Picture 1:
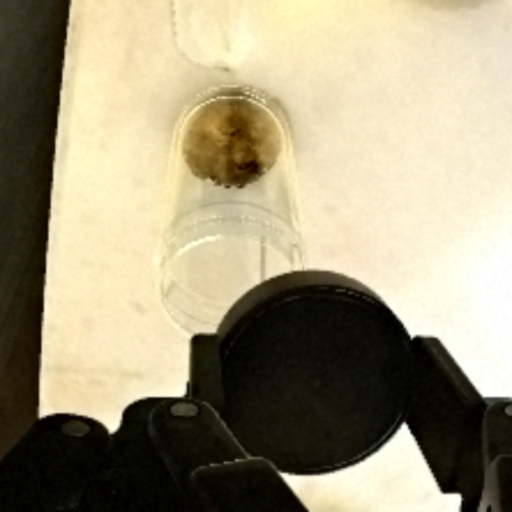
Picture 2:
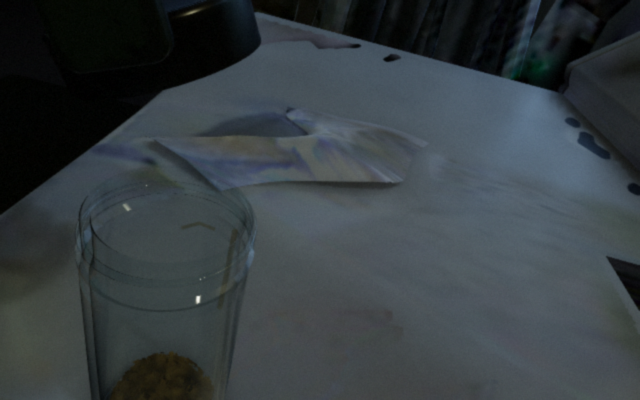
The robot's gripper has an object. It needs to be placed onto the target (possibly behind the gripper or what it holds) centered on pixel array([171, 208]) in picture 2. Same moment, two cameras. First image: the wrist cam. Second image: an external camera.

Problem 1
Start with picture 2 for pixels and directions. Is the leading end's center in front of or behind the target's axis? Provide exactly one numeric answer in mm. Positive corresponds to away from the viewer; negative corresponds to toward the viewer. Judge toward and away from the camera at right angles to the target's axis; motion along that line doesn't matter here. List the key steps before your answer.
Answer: Picture 2: leading end at (168, 62), target at (171, 208)
Picture 1: leading end at (308, 364), target at (230, 295)
Let g be the gap along the axis, d the offset away from picture 2's camera, and s the offset to the right in picture 2
s ≈ -1.6 mm
In picture 2 it looks 38.3 mm out along the axis: 0.78 g + 0.62 d = 38.3
In picture 1 it looks 20.2 mm across the axis (right is positive): 0.99 d + 0.17 s = 20.2
Solving: g = 32.7 mm, d = 20.7 mm
=> +20.7
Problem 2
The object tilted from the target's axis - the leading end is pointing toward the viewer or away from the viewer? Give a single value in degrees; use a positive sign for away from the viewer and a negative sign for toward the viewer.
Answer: -8
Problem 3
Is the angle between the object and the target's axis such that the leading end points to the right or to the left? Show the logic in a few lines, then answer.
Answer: Leading end at (168, 62)
10 mm back along its center line: (154, 22)
If it were straight, that would be at (169, 23)
The difference has a component of 15.7 px to the left
At about 4.3 px/mm, that's 15.7 / 4.3 = 3.7 mm
Its rear end leans asin(3.7 / 10) = 22° that way, so its leading end points to the right
=> right
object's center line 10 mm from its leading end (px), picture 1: (314, 380)
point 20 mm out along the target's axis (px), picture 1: (228, 342)
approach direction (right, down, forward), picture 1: [0.07, -0.62, 0.78]
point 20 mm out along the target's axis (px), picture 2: (173, 144)
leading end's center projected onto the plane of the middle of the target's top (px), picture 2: (166, 165)
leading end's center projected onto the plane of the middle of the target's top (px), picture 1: (301, 284)
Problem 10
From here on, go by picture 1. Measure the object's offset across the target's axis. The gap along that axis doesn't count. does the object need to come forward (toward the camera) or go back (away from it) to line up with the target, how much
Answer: back, 3.4 mm
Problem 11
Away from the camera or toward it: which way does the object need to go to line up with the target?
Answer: away
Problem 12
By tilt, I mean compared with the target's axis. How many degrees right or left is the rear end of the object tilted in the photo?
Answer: 5° right.
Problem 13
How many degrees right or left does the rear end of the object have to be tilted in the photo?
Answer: 5° left.
